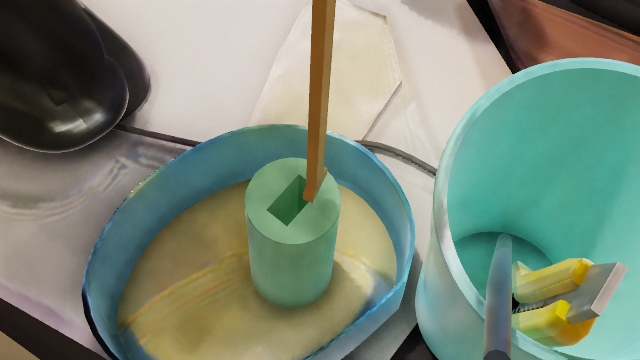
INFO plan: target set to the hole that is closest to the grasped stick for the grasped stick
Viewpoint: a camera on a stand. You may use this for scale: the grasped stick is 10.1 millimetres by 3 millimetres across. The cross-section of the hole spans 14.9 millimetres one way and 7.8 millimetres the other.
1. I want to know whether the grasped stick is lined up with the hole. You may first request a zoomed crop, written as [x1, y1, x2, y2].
[250, 110, 420, 280]
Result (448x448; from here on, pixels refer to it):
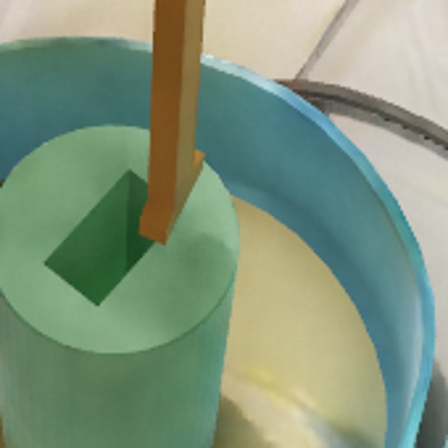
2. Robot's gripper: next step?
Turn the grasped stick 14.7 degrees clockwise, as seen from its top. Shift the grasped stick 6 mm to the left. Then push it straight in.
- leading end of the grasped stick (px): (171, 200)
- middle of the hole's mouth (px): (113, 236)
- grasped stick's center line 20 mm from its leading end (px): (176, 111)
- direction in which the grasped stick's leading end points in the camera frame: [-0.03, 0.44, 0.90]
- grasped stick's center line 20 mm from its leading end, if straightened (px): (177, 112)
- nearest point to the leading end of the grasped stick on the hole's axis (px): (114, 191)
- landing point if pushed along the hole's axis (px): (167, 245)
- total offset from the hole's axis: 6 mm
